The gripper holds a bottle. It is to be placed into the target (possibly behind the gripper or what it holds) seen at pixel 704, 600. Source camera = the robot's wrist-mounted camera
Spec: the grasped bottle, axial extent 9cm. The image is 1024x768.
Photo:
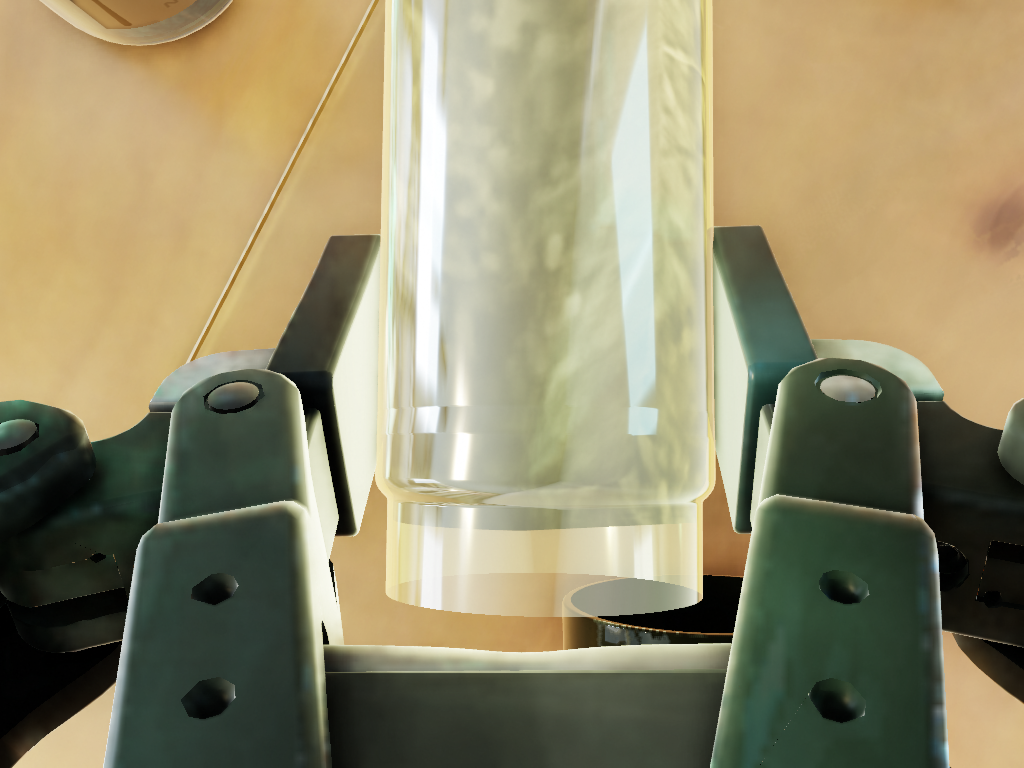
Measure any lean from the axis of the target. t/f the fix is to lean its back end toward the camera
true

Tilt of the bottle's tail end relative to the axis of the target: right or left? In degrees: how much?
1° right

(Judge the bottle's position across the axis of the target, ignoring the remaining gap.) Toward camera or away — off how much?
29.7 mm toward the camera.

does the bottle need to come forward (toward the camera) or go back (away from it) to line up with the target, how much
back, 29.7 mm
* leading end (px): (543, 591)
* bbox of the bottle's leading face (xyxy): [385, 572, 702, 617]
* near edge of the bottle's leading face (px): (527, 616)
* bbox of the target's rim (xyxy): [570, 574, 846, 633]
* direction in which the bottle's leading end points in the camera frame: [-0.01, 1.00, -0.07]
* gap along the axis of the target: 7.0 mm
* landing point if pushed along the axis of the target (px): (543, 646)
